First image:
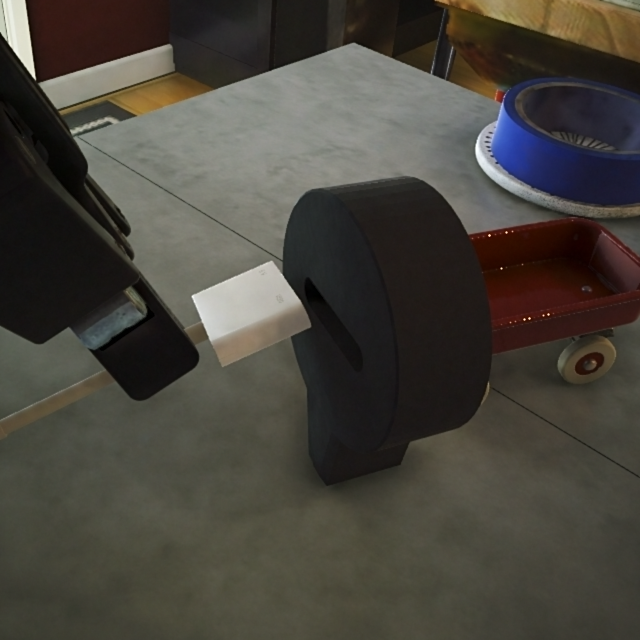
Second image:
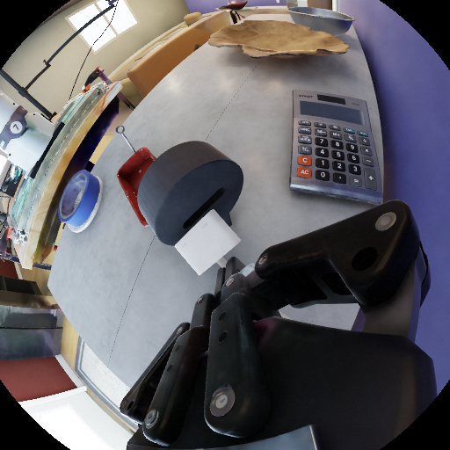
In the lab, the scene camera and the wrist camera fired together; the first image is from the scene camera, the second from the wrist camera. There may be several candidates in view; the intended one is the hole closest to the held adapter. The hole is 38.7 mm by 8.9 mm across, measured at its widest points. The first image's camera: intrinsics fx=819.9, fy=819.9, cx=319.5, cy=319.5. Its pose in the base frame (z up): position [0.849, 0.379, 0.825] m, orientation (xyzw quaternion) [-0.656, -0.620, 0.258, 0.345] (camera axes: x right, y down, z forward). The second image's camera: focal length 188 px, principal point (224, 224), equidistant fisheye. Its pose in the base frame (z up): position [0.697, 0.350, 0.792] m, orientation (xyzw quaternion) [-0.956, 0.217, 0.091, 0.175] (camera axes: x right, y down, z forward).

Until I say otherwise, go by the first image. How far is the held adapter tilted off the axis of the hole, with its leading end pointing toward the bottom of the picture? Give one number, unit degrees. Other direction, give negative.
-13

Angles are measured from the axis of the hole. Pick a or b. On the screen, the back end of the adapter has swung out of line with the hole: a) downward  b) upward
a

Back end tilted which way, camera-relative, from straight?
Away from the camera.

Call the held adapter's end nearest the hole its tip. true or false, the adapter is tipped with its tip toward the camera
true

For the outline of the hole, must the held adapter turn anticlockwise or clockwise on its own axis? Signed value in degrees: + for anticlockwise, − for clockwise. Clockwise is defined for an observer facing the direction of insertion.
-14

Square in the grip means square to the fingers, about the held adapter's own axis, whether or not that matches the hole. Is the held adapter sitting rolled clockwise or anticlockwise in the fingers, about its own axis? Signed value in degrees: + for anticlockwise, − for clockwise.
6

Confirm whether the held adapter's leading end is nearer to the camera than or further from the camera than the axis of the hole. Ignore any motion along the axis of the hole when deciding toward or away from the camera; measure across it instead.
Further

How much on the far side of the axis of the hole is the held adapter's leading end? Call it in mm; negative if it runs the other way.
9.7
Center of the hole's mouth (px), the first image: (331, 322)
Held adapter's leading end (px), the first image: (290, 291)
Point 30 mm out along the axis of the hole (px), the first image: (227, 345)
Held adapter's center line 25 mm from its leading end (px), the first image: (209, 328)
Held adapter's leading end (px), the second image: (193, 228)
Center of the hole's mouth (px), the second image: (204, 208)
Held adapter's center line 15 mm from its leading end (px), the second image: (208, 246)
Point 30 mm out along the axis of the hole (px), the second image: (233, 239)
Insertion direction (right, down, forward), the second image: [-0.64, -0.66, 0.39]
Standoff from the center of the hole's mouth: 6.4 mm
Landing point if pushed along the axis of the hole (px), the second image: (187, 222)
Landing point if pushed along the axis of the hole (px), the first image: (311, 287)
